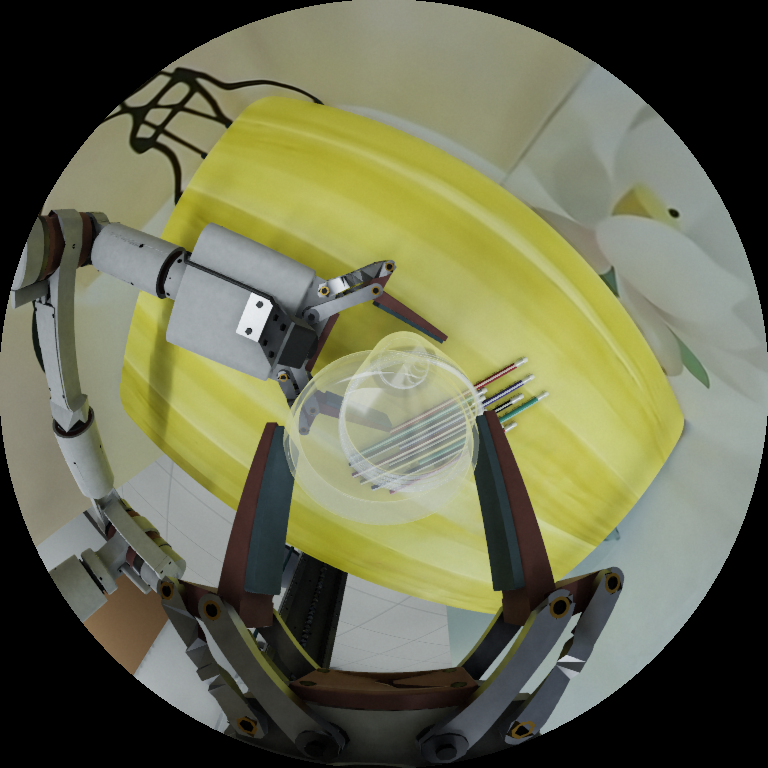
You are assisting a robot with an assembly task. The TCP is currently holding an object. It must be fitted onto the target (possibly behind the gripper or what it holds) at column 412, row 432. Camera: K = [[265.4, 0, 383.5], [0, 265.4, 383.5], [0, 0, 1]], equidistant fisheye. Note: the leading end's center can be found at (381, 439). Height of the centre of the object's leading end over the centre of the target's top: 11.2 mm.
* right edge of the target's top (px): (485, 431)
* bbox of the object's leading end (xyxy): [294, 350, 471, 503]
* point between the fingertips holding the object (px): (379, 417)
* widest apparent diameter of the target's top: 147 px
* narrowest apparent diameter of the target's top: 134 px
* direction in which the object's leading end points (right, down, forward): [0.03, -0.32, 0.95]
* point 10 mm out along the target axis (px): (413, 443)
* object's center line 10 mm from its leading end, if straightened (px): (380, 451)
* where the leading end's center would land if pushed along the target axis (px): (383, 428)

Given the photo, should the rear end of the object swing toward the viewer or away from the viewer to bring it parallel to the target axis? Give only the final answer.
toward

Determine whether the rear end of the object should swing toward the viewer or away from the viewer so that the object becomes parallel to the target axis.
toward

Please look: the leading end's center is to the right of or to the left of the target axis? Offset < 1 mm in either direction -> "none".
left

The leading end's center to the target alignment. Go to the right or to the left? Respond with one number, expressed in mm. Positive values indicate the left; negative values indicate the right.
-13

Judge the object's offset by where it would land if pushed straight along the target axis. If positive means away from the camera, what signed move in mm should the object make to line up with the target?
+2 mm

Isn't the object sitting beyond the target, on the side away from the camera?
No

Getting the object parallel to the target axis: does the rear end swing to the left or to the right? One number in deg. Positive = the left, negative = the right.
1
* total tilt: 5°
